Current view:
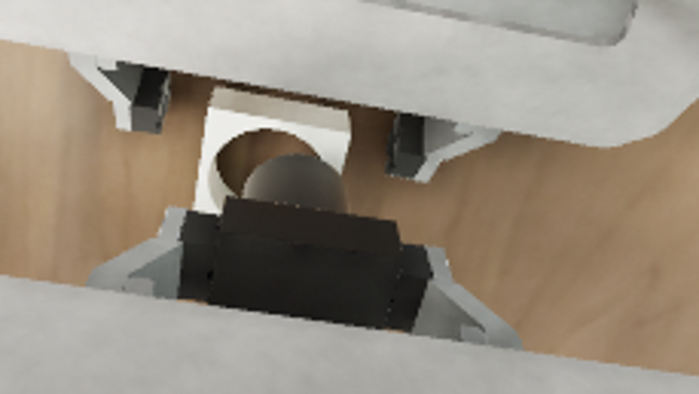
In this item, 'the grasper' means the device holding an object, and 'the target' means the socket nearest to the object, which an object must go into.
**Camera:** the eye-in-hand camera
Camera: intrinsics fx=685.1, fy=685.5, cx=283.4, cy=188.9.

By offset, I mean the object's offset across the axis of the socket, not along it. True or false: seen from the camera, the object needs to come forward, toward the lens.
True
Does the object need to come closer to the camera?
Yes.
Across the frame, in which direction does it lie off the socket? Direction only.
right
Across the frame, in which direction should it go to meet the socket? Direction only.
left
